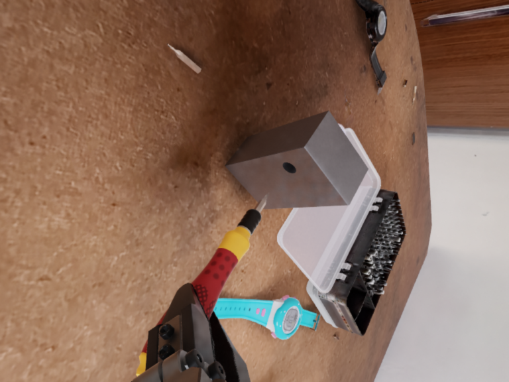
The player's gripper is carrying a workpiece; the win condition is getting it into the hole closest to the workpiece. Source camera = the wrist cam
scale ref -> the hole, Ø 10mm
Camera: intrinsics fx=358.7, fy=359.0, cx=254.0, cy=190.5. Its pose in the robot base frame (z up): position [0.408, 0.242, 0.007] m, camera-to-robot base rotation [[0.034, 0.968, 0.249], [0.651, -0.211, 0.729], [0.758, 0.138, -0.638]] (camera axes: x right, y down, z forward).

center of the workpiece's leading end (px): (268, 192)
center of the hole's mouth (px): (289, 167)
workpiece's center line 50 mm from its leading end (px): (231, 250)
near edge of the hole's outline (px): (291, 164)
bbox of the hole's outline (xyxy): [282, 162, 296, 173]
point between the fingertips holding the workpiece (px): (194, 296)
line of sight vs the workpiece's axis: 49°
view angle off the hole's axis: 57°
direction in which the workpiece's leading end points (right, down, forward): [0.44, -0.63, 0.64]
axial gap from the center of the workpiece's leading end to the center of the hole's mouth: 21 mm
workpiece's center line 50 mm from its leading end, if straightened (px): (225, 255)
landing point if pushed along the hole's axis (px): (284, 170)
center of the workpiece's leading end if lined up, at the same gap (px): (273, 190)
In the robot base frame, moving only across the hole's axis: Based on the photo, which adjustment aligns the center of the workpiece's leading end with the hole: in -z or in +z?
+z
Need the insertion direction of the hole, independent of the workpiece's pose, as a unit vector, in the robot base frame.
[-0.57, 0.82, 0.00]
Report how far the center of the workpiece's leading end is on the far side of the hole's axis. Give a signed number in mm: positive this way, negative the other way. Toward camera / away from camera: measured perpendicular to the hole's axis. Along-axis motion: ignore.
6
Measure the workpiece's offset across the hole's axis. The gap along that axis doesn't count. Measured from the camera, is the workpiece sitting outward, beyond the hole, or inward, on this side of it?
Outward
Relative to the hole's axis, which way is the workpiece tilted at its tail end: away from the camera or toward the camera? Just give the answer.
toward
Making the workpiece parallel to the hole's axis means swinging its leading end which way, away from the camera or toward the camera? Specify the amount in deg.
toward, 13°
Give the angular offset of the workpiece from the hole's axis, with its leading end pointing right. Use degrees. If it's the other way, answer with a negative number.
-1
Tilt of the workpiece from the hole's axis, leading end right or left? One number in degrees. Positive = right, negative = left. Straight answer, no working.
-1
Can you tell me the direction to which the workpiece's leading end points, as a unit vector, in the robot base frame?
[-0.43, 0.89, -0.16]
